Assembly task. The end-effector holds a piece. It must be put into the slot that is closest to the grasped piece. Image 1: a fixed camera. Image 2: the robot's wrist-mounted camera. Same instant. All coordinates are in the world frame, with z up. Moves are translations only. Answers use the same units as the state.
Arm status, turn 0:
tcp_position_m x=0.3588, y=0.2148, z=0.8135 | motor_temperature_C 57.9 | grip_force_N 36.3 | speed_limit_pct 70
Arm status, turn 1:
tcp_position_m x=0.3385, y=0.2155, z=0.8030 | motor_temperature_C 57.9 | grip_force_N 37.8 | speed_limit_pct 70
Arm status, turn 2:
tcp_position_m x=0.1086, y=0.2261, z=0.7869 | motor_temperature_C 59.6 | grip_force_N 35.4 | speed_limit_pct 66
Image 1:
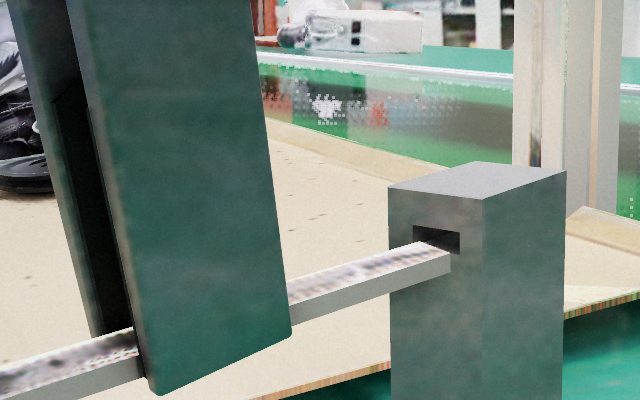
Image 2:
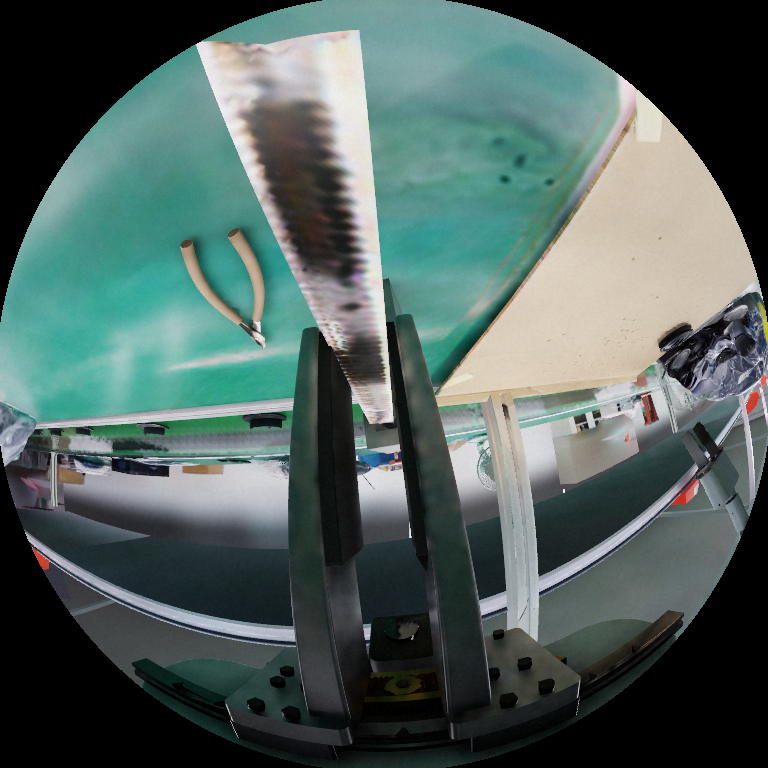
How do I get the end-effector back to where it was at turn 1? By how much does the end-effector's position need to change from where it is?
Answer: x=0.2299, y=-0.0106, z=0.0161
